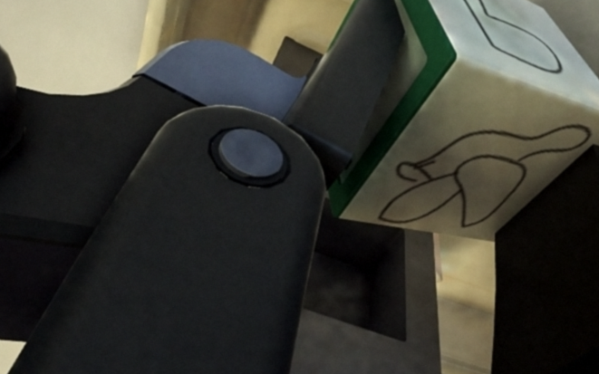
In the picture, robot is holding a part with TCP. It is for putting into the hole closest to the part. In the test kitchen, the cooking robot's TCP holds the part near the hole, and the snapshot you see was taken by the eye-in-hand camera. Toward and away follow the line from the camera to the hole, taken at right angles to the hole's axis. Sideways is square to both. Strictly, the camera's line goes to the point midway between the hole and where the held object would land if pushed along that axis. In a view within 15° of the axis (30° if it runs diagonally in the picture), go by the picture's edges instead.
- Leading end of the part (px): [400, 164]
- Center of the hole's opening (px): [335, 253]
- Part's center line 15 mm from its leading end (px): [448, 101]
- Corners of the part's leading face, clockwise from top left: [306, 87], [448, 128], [497, 244], [330, 218]
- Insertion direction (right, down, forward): [-0.46, 0.68, 0.57]
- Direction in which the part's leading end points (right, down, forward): [-0.48, 0.64, 0.60]

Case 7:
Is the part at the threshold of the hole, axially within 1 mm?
No
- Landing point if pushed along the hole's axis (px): [338, 254]
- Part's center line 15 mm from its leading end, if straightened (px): [446, 98]

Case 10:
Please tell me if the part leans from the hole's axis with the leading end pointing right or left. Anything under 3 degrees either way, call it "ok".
ok

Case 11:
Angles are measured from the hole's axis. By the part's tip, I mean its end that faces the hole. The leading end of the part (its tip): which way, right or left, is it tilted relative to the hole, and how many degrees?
Left, 2°

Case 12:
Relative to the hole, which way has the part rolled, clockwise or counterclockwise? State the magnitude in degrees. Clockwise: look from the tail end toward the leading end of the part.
18 degrees counterclockwise

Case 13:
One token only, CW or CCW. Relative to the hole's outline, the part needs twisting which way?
CW

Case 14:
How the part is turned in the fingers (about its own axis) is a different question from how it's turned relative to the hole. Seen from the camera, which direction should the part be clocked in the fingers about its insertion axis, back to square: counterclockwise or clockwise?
clockwise

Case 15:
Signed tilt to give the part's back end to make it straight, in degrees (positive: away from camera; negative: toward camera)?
+2°

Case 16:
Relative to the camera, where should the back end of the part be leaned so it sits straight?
Away from the camera
